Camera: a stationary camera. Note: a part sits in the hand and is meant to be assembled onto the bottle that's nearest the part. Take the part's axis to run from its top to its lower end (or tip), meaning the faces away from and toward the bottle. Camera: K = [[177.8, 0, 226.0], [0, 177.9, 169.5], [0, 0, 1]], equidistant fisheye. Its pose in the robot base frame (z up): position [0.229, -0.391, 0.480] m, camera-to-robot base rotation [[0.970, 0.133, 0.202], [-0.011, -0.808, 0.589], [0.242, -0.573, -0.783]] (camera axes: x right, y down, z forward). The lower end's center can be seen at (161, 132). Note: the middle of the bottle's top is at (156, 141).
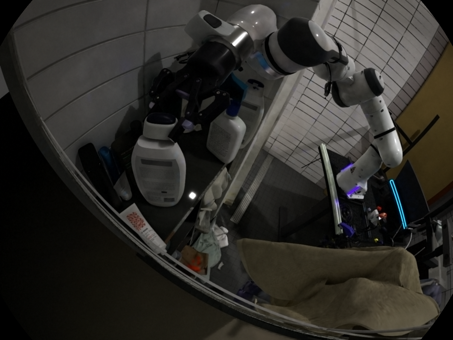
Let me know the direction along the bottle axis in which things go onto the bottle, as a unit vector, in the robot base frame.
[0.00, 0.00, -1.00]

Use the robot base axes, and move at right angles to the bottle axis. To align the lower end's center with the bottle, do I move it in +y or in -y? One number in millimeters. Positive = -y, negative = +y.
+13.9

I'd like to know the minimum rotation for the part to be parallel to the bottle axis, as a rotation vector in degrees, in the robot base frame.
[3, 0, 0]

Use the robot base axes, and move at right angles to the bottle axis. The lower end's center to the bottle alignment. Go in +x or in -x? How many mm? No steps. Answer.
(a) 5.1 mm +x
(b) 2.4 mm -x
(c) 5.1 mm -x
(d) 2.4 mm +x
c

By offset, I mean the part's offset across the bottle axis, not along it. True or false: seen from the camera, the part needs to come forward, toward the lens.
True

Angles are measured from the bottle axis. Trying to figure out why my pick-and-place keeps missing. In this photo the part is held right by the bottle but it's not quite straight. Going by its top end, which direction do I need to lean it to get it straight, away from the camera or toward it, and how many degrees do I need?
Toward the camera, 3.3°

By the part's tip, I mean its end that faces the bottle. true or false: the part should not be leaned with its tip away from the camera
false

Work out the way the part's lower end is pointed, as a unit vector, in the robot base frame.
[0.00, -0.06, -1.00]

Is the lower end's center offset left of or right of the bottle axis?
right

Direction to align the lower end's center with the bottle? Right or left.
left
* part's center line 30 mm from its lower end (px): (161, 117)
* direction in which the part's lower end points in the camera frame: [-0.24, 0.62, 0.75]
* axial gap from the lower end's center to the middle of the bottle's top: 5.9 mm
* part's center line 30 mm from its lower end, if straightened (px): (160, 117)
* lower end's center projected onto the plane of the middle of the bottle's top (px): (161, 135)
